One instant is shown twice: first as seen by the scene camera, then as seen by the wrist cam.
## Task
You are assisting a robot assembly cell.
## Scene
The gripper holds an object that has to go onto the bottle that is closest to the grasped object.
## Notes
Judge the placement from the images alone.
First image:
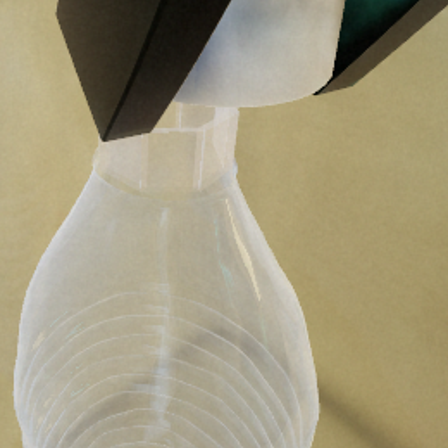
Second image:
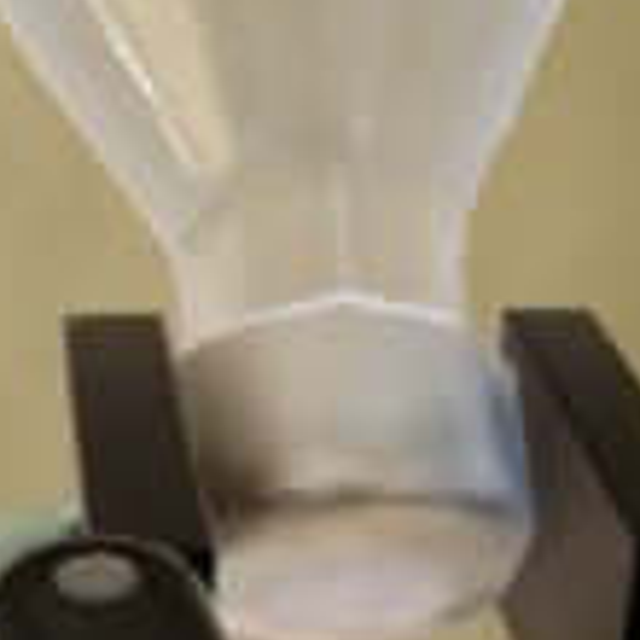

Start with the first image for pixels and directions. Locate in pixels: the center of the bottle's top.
(164, 101)
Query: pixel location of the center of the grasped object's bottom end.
(215, 69)
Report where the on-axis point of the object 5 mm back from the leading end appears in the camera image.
(218, 33)
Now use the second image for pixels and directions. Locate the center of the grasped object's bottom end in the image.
(328, 401)
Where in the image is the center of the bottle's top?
(329, 372)
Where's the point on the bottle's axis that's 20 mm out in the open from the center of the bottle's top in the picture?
(348, 602)
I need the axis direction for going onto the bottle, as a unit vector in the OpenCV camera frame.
[0.00, -0.77, 0.63]
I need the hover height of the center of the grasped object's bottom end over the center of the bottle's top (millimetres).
8 mm
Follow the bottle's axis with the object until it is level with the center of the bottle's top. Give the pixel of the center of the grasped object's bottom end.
(319, 304)
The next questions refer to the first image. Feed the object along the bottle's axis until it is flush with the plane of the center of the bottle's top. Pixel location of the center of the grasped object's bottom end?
(210, 123)
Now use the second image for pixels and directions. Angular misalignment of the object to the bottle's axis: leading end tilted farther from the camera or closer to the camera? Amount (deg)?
Closer, 1 degree
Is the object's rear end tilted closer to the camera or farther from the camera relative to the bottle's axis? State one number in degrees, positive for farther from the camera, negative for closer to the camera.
+1
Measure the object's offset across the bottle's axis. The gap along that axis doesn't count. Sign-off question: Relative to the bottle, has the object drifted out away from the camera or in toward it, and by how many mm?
In toward the camera, 10 mm
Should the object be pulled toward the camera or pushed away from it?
pushed
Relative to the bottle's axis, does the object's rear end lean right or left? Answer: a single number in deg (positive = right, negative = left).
0
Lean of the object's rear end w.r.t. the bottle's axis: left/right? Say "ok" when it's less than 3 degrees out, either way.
ok
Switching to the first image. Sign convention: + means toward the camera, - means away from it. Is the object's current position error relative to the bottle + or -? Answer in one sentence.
The error is +.
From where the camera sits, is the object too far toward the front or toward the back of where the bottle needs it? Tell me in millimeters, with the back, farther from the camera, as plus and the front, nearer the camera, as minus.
-7 mm
